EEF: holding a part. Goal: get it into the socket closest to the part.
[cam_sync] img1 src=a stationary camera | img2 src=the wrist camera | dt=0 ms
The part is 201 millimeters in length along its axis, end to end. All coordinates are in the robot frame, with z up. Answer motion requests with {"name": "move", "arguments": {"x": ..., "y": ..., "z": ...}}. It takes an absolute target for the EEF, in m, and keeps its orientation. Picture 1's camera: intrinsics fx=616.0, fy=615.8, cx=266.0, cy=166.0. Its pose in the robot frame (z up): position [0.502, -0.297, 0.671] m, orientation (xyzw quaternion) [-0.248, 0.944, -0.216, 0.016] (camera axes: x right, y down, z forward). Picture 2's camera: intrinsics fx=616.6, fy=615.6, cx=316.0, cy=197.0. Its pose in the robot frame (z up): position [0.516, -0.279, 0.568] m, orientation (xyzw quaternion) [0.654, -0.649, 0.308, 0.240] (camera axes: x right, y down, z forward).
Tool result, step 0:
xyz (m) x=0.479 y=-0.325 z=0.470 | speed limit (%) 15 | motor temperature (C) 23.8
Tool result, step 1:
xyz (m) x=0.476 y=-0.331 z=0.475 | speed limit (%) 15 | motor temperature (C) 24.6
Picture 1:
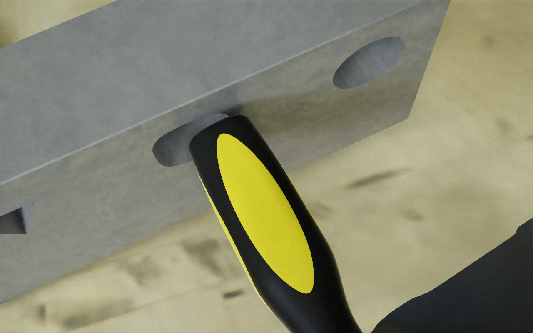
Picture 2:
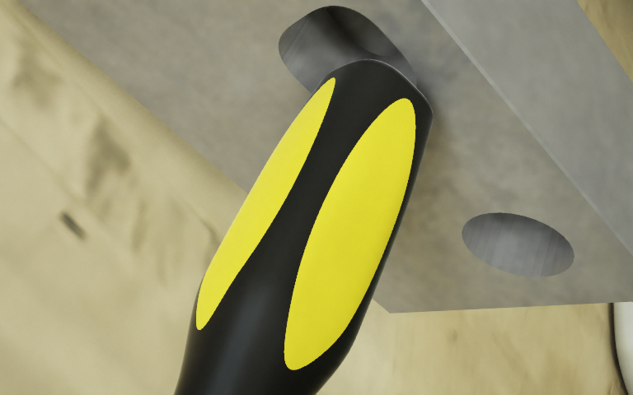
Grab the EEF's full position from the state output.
x=0.476 y=-0.331 z=0.475
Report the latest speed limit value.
15%
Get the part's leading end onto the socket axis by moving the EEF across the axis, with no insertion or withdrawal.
{"name": "move", "arguments": {"x": 0.480, "y": -0.325, "z": 0.469}}
